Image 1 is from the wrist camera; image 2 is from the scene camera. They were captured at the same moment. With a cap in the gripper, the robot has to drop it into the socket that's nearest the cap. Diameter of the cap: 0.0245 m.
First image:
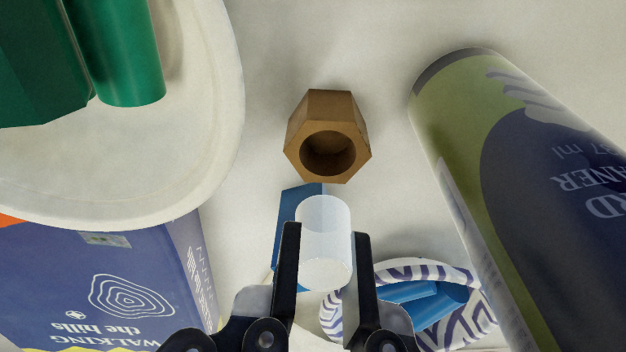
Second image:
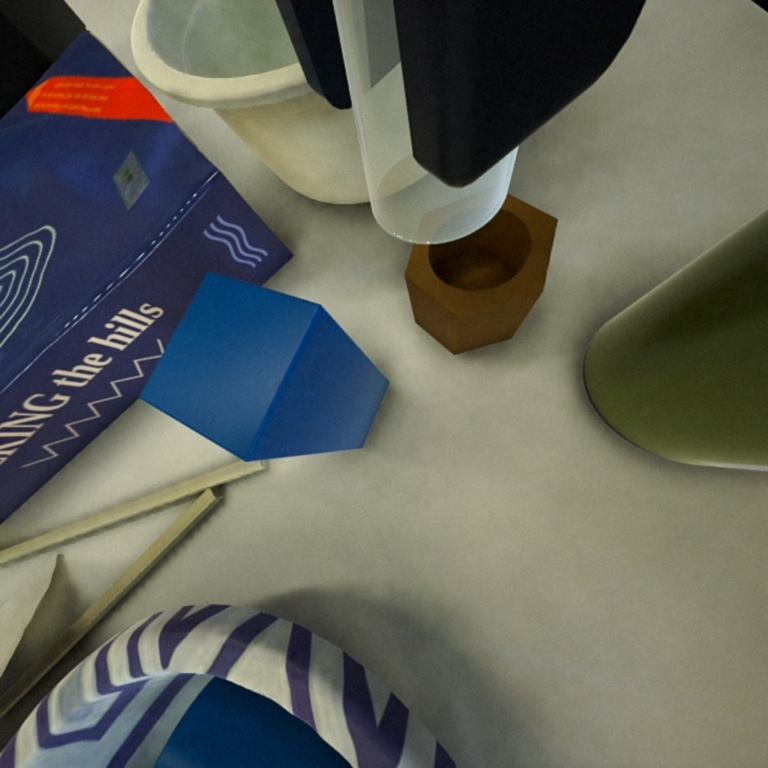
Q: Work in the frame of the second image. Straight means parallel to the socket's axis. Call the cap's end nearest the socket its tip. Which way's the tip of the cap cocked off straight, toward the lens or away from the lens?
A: Toward
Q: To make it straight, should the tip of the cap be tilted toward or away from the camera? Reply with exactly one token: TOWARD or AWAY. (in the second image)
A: AWAY
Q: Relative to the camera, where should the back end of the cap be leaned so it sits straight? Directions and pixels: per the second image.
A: Toward the camera
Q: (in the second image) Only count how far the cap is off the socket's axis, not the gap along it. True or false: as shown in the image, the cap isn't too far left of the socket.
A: False
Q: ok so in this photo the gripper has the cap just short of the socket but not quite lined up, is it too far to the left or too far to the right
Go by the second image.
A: too far to the left
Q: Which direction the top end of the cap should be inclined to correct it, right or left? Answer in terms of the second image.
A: It should be inclined to the left.
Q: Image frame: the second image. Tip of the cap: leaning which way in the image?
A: Left
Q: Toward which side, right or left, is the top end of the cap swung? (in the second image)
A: right
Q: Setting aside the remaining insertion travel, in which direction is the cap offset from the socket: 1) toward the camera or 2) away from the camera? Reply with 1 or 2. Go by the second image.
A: 1
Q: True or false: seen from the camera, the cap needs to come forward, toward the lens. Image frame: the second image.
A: False
